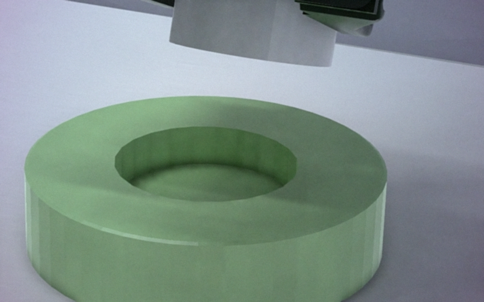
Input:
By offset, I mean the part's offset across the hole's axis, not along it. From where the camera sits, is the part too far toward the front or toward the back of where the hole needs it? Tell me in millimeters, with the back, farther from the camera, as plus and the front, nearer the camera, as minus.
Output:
+22 mm
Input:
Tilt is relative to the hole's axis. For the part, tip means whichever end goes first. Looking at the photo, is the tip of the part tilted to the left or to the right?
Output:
To the left.
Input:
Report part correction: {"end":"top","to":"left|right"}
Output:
{"end":"top","to":"left"}
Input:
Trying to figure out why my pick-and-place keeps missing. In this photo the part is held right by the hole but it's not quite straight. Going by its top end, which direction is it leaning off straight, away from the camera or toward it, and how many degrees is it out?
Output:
Away from the camera, 17.3°
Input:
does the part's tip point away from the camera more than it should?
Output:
no
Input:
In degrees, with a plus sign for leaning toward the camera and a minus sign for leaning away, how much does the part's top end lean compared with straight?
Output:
-17.3°
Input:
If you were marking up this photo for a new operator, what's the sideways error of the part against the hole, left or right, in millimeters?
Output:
Right, 12 mm
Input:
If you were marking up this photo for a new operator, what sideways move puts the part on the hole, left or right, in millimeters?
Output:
Left, 12 mm
